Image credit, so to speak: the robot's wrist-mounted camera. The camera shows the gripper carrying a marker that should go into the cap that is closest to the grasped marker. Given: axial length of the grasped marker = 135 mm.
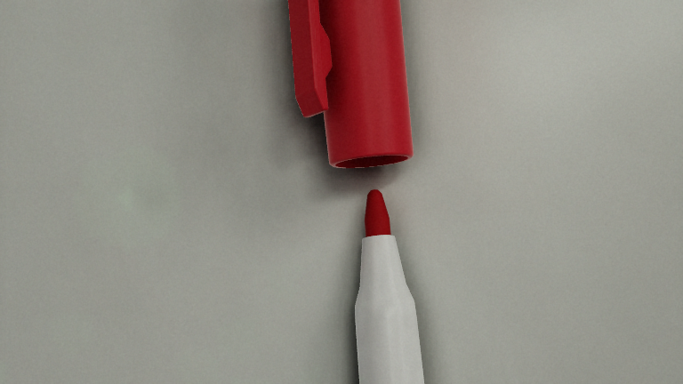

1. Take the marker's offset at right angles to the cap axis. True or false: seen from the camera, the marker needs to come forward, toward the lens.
True
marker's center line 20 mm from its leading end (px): (388, 339)
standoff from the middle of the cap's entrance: 3.0 mm
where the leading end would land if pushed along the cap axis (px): (371, 167)
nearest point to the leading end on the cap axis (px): (374, 185)
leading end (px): (374, 189)
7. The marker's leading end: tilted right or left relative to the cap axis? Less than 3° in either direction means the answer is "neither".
neither
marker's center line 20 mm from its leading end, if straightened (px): (389, 338)
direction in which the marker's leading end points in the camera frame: [-0.08, -0.97, 0.22]
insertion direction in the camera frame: [-0.10, -0.99, 0.10]
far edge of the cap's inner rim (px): (372, 166)
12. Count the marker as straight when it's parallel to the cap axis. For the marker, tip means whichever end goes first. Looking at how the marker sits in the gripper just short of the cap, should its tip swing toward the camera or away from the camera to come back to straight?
Its tip should swing 7° toward the camera.
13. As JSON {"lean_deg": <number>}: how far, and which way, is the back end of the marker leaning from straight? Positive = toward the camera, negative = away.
{"lean_deg": 7}
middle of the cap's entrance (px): (371, 161)
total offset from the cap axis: 5.6 mm
